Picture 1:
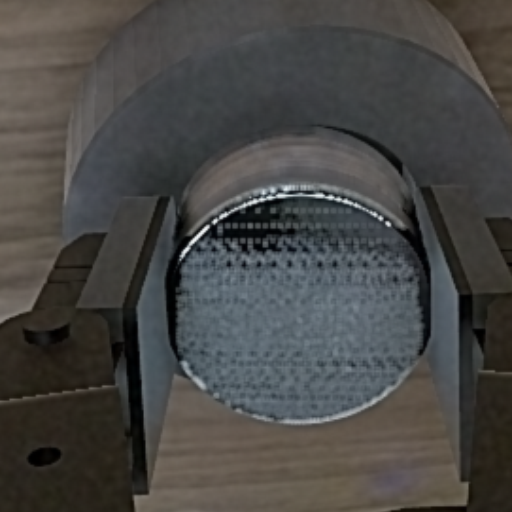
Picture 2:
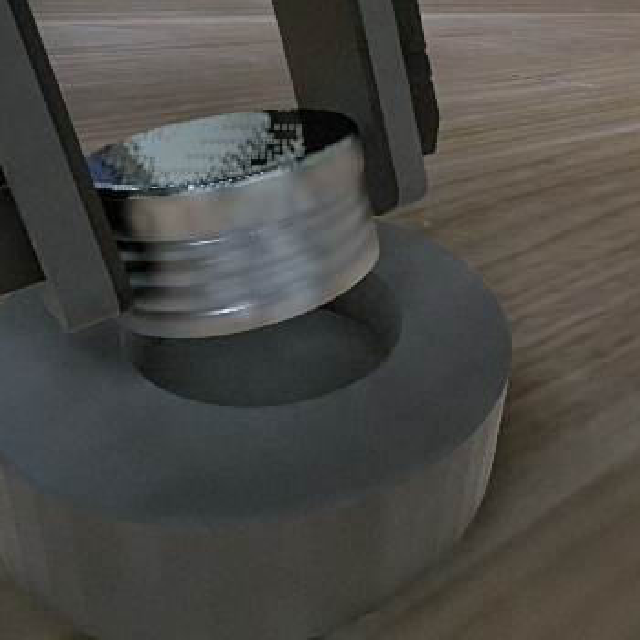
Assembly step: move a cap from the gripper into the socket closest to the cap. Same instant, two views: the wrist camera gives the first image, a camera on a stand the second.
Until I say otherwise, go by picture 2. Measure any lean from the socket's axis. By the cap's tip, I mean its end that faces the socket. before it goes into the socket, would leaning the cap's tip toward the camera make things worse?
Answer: yes

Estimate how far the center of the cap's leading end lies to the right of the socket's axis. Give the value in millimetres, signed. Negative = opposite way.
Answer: -2.5

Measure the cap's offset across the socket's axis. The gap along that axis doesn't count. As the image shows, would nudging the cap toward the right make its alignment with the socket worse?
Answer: No

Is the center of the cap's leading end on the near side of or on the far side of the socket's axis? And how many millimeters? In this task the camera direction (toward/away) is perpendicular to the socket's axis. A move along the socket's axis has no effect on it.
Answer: 2.6 mm to the far side

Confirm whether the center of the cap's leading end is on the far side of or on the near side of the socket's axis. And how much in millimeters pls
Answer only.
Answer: 2.6 mm to the far side
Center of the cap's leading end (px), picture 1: x=296, y=238
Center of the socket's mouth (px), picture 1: x=298, y=227
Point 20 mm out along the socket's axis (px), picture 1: x=320, y=325
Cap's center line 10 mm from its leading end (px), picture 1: x=298, y=275
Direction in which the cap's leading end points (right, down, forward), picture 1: [-0.01, -0.29, 0.96]
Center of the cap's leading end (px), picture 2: x=252, y=268
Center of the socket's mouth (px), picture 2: x=270, y=314
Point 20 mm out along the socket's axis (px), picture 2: x=271, y=186
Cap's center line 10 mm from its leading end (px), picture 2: x=235, y=201
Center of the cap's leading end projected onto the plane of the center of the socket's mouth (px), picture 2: x=252, y=304
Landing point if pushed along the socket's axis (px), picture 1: x=290, y=210

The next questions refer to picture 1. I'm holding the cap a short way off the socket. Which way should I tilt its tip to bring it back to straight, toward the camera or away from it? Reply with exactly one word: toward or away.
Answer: toward

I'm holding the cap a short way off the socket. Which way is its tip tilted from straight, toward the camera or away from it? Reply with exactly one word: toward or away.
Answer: away

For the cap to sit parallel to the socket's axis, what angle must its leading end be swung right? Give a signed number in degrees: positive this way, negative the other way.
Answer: -5

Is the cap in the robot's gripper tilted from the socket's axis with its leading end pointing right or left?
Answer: Right
